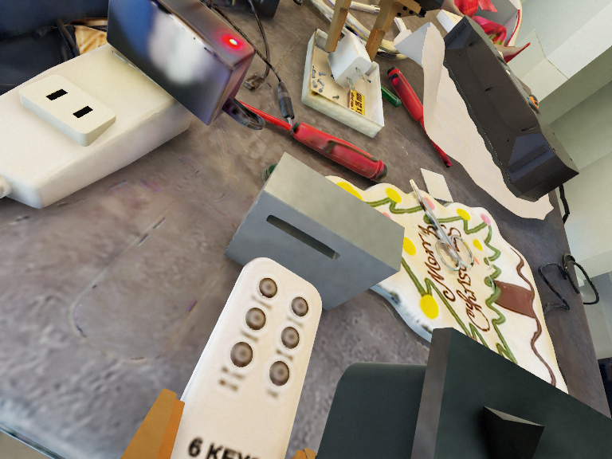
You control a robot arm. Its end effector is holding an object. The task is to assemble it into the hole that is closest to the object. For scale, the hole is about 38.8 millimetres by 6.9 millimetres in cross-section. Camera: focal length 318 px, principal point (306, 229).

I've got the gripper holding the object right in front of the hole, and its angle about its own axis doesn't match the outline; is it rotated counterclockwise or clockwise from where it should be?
It's rotated 7° clockwise from where it should be.

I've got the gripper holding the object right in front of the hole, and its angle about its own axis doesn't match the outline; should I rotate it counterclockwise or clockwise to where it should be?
Rotate it 7° counterclockwise.
